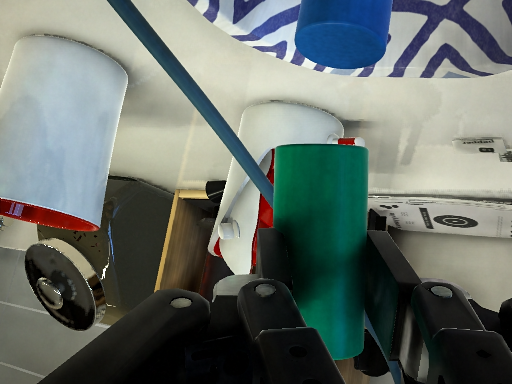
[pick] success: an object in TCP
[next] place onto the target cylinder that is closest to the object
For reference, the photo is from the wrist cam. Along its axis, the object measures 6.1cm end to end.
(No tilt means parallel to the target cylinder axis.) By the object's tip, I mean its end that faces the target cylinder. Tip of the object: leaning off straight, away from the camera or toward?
Toward
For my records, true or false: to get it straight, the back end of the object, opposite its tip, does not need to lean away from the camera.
True
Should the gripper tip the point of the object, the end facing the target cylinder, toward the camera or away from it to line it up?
Away from it
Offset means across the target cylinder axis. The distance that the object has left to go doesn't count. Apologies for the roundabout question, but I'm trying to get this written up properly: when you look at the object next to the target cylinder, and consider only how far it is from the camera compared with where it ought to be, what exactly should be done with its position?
Move it farther from the camera
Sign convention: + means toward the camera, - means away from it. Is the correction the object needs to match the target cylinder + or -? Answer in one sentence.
The correction is -.
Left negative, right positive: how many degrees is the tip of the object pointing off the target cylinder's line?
-8°
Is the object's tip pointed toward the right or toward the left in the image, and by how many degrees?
Toward the left, 8°
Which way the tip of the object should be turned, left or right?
It should be turned to the right.
